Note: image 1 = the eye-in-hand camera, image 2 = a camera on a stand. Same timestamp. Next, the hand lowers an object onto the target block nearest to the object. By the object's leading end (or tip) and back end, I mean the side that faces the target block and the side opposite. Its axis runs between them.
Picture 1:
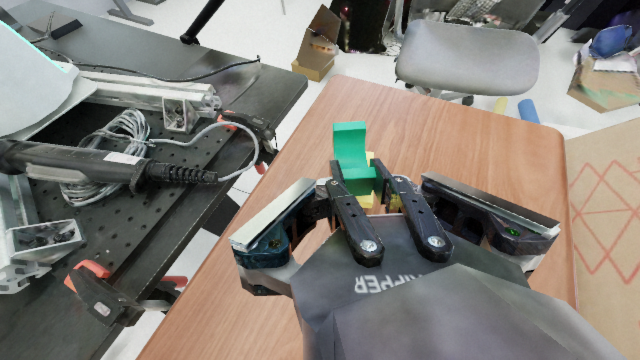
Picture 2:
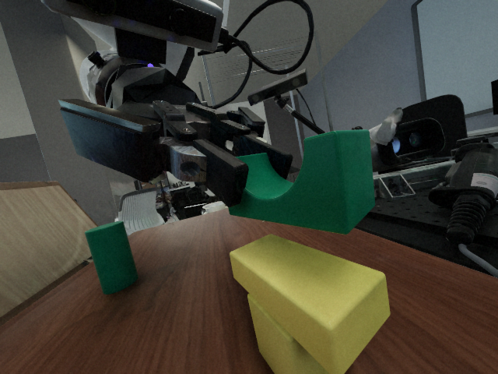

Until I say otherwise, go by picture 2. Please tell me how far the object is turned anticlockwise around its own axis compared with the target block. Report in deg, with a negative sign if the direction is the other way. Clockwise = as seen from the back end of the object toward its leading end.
+10
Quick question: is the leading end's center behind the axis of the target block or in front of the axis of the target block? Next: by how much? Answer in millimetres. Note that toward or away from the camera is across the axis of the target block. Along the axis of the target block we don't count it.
behind, 10 mm
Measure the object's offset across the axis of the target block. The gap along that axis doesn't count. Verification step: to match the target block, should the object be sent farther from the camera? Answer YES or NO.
NO
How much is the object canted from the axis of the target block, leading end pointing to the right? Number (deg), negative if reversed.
-2
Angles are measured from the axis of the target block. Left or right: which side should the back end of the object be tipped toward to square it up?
Left
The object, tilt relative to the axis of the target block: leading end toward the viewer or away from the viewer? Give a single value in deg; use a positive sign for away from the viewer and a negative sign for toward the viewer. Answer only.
+2
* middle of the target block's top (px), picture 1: (359, 174)
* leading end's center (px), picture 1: (350, 168)
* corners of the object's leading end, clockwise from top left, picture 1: (332, 144), (360, 142), (371, 195), (337, 197)
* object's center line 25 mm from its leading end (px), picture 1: (352, 151)
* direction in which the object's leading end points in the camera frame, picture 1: [0.05, 0.52, 0.86]
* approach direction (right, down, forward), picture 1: [0.05, 0.48, 0.88]
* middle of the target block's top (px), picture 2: (286, 259)
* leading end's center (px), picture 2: (290, 211)
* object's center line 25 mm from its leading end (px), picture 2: (282, 158)
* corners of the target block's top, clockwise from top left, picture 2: (227, 252), (270, 232), (386, 271), (329, 328)
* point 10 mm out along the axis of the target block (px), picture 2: (282, 237)
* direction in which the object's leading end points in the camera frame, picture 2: [0.18, 0.97, 0.13]
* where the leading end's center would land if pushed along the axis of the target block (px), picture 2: (297, 246)
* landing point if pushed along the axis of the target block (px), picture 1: (348, 177)
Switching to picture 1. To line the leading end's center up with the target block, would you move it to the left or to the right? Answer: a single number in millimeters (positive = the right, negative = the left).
+10
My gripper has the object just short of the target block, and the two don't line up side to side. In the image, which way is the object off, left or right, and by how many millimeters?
Left, 10 mm
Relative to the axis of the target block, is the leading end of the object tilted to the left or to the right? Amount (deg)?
0°
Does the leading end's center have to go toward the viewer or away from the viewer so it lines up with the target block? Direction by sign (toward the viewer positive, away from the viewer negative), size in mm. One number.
-5
